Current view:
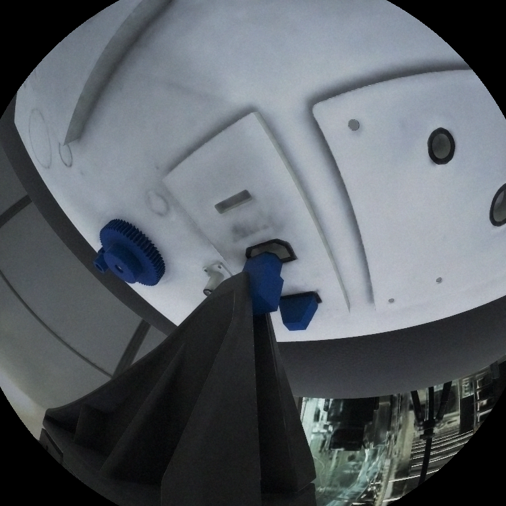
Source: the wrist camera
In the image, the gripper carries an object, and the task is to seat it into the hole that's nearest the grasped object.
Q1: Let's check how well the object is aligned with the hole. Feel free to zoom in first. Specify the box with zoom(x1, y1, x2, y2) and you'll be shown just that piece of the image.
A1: zoom(220, 230, 320, 330)
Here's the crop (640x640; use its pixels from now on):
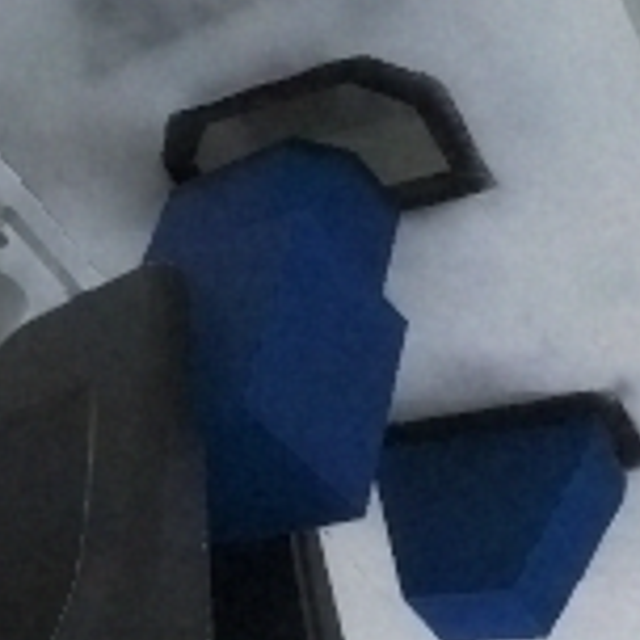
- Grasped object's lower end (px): (268, 204)
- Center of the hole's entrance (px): (308, 155)
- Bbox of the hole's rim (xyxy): [194, 86, 447, 227]
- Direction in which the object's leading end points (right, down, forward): [0.26, -0.67, 0.70]
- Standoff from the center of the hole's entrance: 2 mm
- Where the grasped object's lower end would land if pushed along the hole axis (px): (276, 180)
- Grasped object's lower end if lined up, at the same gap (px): (301, 178)
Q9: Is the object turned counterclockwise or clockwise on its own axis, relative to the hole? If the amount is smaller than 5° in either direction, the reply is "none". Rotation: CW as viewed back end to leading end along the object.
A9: Counterclockwise
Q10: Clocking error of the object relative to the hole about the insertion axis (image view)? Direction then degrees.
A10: CCW 8 deg
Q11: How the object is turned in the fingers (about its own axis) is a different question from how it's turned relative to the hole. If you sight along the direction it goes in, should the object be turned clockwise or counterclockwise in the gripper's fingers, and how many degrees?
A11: Clockwise, 10 degrees
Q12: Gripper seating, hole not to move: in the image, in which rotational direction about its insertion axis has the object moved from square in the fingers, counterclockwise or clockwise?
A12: Counterclockwise
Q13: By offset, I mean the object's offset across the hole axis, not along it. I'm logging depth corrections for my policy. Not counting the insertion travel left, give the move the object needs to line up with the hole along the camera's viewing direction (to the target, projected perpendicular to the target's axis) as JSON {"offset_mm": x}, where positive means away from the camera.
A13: {"offset_mm": -4}
